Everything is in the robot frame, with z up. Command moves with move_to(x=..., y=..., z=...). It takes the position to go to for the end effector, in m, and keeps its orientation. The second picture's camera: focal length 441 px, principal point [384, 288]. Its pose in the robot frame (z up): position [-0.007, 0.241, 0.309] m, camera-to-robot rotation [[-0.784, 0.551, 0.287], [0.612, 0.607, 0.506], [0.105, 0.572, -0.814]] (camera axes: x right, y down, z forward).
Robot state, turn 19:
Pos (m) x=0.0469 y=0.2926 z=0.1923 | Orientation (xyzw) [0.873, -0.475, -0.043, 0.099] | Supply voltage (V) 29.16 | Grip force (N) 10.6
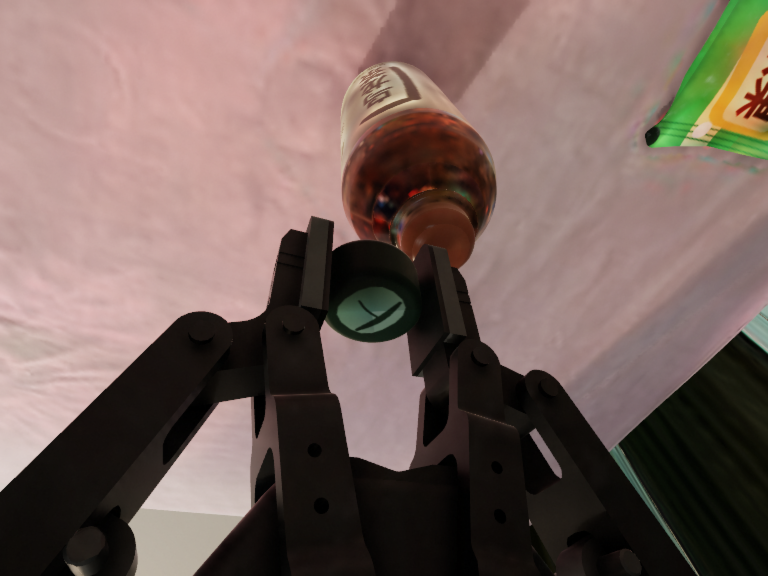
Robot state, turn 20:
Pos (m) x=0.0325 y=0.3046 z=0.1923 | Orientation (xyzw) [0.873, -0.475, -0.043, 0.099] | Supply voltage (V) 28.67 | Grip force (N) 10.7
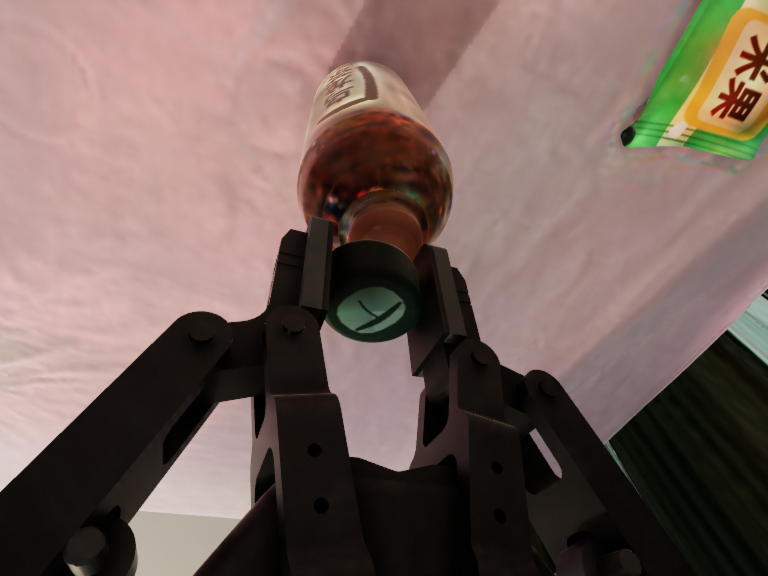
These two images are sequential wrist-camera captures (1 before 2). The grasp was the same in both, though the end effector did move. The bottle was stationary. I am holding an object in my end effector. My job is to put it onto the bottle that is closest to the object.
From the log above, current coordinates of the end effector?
x=0.0325 y=0.3046 z=0.1923

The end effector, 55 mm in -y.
move_to(x=0.0325, y=0.2496, z=0.1923)

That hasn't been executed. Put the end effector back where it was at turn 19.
move_to(x=0.0469, y=0.2926, z=0.1923)

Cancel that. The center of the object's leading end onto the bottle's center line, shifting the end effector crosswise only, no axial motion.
move_to(x=0.0264, y=0.3087, z=0.1923)
